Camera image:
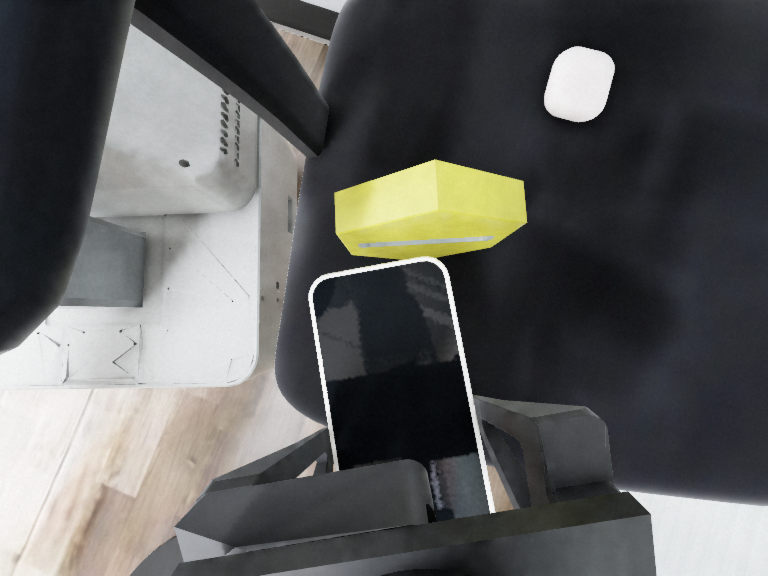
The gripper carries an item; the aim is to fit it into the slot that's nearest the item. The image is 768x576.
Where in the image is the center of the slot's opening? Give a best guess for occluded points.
(425, 242)
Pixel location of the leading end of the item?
(374, 265)
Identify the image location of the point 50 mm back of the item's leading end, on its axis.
(390, 354)
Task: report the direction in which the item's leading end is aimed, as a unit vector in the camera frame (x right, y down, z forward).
[-0.17, -0.98, 0.08]
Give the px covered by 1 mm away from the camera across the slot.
0.4
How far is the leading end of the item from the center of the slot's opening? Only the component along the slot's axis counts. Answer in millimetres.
18 mm
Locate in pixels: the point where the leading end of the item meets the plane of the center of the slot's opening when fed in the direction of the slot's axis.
(373, 234)
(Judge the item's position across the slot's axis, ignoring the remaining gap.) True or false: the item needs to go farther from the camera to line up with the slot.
True
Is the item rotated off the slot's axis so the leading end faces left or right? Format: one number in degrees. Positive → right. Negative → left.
-7
